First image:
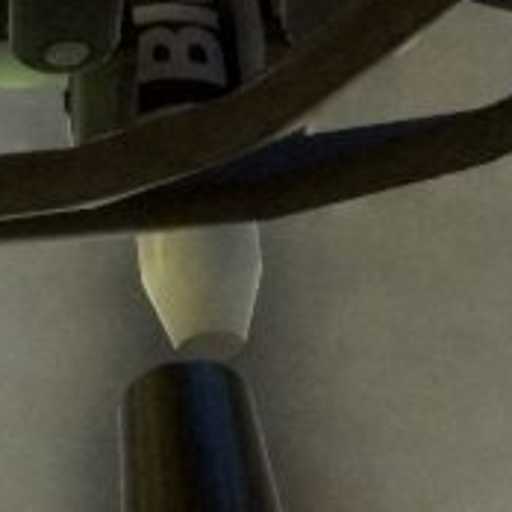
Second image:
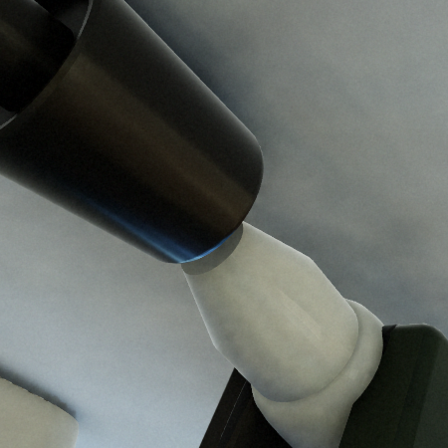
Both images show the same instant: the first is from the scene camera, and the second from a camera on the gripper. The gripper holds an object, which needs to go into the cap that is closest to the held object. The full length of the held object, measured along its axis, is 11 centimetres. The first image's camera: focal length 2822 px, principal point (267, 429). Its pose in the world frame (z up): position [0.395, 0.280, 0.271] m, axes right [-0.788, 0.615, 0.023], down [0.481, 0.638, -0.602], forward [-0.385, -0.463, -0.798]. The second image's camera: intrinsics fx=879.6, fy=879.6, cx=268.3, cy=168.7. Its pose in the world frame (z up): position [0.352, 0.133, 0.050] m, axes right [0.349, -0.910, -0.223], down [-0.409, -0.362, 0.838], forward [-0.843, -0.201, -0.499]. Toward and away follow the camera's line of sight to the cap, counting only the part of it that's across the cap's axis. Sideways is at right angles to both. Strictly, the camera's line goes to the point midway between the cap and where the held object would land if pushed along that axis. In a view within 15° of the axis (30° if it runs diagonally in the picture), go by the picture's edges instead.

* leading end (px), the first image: (210, 347)
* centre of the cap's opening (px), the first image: (184, 400)
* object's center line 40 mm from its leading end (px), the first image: (175, 58)
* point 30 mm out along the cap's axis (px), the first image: (156, 209)
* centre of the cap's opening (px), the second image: (204, 195)
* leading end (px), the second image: (211, 244)
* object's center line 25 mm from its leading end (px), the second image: (332, 379)
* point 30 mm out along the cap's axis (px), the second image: (367, 319)
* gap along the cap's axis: 6.1 mm
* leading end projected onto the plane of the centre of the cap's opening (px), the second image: (172, 216)
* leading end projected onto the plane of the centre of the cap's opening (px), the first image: (217, 388)

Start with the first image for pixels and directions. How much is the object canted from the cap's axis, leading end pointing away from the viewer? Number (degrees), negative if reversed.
+12

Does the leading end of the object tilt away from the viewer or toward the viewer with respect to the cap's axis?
away

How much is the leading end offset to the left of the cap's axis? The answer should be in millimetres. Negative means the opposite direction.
-4.0

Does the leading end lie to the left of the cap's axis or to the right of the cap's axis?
right

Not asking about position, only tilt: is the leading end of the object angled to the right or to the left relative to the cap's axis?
left

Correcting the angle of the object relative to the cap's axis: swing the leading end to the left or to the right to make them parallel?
right

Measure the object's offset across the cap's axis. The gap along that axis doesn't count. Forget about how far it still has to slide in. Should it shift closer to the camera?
No

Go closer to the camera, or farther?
Farther.
